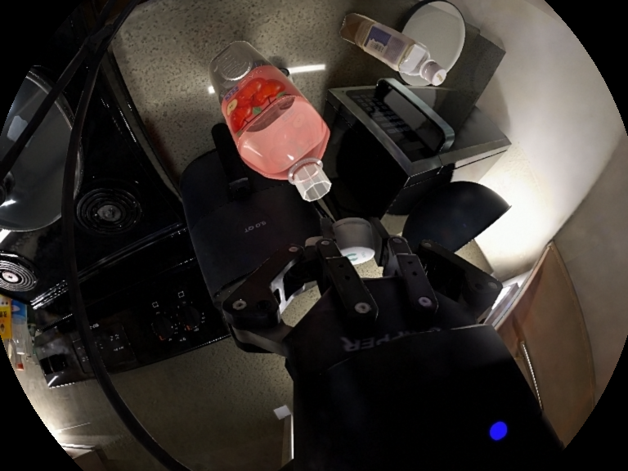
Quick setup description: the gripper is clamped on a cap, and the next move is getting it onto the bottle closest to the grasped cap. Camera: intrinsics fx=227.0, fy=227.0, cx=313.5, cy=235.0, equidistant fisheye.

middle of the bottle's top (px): [317, 191]
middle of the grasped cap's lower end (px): [350, 228]
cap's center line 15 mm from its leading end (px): [352, 246]
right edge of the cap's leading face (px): [370, 223]
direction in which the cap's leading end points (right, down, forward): [-0.04, -0.86, 0.51]
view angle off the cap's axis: 58°
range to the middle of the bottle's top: 18.6 cm
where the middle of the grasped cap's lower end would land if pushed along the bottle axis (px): [324, 187]
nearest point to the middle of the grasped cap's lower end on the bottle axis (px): [342, 233]

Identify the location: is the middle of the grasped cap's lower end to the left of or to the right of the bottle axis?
right

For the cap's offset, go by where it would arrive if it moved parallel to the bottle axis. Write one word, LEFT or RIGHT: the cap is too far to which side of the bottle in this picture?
RIGHT

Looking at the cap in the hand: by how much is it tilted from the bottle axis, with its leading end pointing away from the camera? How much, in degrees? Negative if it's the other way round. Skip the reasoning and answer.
16

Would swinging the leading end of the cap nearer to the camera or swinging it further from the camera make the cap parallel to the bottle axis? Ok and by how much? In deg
16° nearer

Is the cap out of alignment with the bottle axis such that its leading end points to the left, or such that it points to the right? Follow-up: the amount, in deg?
20° right

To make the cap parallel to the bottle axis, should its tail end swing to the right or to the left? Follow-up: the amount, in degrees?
20° right
